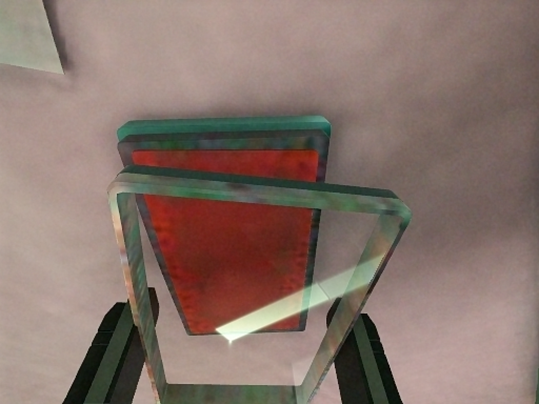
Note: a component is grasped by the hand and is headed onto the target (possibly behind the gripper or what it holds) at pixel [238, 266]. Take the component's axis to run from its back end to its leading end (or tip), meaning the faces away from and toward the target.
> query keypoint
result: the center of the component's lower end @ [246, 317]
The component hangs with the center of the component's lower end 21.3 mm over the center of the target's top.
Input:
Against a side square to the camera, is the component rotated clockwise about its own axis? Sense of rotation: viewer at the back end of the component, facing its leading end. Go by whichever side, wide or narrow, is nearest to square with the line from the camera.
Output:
yes
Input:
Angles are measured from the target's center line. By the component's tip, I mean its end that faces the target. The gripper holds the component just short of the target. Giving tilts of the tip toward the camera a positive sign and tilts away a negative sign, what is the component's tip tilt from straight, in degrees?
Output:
-2°
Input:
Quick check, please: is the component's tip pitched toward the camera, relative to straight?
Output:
No
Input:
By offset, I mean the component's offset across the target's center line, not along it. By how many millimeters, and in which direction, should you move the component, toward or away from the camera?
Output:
6.0 mm toward the camera
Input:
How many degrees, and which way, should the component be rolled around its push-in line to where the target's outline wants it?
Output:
8° counterclockwise.
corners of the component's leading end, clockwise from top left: [115, 161], [399, 190], [304, 387], [161, 387]
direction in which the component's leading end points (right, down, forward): [-0.06, -0.54, 0.84]
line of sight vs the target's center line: 49°
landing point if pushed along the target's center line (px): [247, 275]
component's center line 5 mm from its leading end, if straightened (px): [245, 329]
